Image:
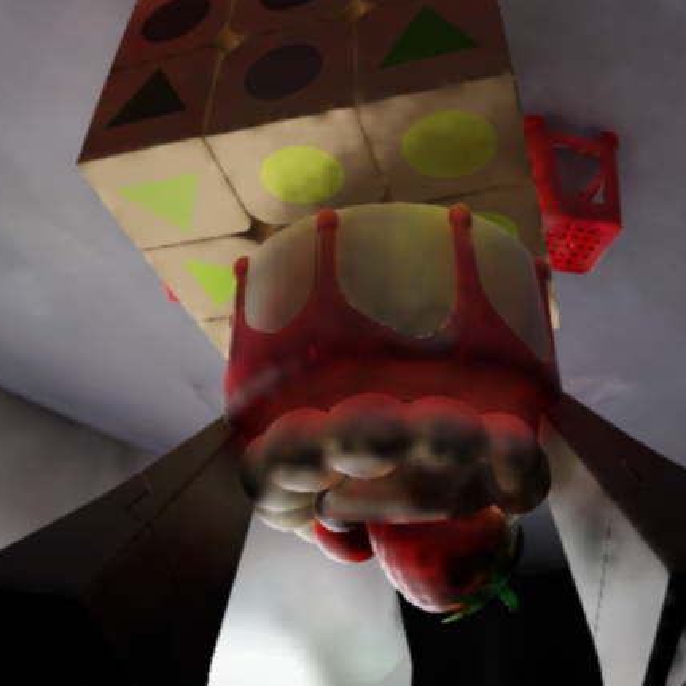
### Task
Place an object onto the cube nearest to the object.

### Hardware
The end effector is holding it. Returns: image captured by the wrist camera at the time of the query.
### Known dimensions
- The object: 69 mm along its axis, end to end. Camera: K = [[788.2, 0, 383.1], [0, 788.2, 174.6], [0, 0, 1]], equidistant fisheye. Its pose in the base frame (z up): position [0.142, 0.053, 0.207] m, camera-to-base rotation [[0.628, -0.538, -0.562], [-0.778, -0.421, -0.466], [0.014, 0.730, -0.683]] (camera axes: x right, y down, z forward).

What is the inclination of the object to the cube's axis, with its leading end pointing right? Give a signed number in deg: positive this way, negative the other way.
-1
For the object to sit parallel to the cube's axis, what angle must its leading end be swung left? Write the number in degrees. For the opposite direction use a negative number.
-1
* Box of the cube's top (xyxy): [71, 70, 561, 378]
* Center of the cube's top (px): (345, 262)
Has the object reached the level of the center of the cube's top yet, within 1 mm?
No
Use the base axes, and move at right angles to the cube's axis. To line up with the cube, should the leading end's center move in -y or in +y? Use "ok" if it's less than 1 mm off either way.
+y
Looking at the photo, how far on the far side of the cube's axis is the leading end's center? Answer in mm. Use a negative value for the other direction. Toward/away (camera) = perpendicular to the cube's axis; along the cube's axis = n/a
-0.7
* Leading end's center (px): (386, 295)
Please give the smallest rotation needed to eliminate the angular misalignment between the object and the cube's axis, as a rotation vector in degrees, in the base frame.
[-1, 0, 0]
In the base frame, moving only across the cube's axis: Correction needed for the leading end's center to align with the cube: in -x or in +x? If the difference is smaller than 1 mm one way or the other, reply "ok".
-x
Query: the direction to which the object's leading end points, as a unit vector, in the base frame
[0.00, 0.01, -1.00]
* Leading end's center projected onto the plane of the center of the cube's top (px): (385, 260)
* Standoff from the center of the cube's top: 9.3 mm
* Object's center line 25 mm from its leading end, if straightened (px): (388, 400)
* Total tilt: 1°
